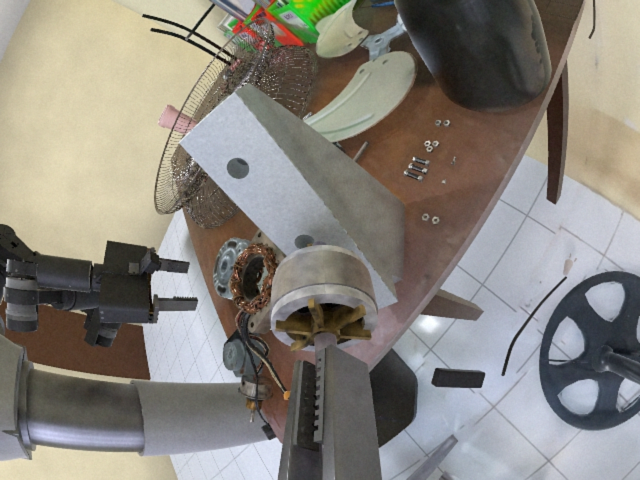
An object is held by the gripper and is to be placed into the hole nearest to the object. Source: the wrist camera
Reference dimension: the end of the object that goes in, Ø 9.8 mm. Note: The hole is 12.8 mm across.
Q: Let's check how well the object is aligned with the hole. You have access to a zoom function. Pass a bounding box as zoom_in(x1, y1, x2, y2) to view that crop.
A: zoom_in(260, 210, 360, 310)
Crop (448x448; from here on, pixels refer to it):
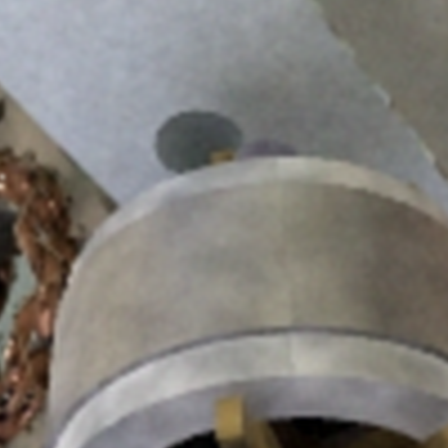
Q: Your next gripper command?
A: Swing the object's tail end 2 degrees left, pivoting on its leading end. Move the object 0.009 m left and 0.003 m farther from the camera. Then push it straight in.
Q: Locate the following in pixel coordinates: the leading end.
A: [266, 167]
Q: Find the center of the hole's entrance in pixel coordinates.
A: [199, 145]
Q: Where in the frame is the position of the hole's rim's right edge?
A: [245, 146]
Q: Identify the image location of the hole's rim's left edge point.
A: [153, 144]
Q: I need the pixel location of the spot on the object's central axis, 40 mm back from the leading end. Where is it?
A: [281, 399]
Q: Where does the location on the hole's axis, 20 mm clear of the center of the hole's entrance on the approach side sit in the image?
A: [194, 244]
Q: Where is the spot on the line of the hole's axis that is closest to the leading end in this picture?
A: [197, 182]
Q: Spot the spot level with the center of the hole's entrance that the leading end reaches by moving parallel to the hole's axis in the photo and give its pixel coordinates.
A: [265, 131]
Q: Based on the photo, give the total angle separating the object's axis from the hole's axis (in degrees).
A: 2 degrees
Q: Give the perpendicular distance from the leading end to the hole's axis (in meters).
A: 0.010 m
